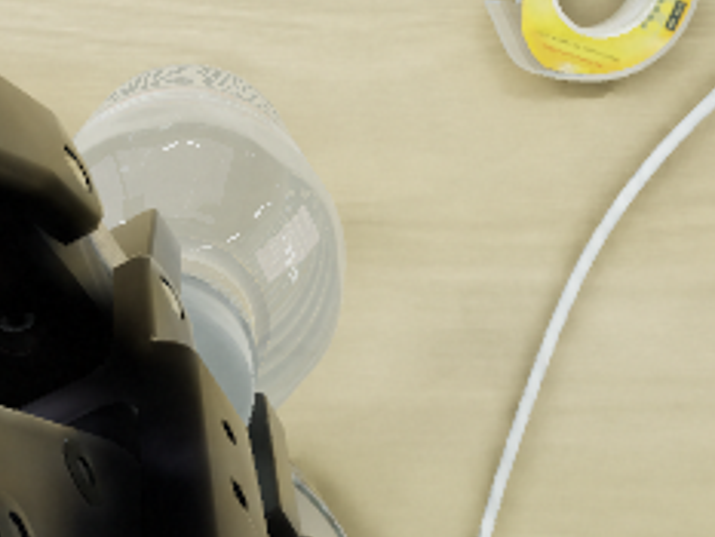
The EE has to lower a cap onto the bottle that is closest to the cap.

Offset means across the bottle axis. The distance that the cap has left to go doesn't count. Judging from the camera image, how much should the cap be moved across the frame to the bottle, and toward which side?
2.2 mm toward the right

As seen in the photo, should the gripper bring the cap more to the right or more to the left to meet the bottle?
It should bring it more to the right.
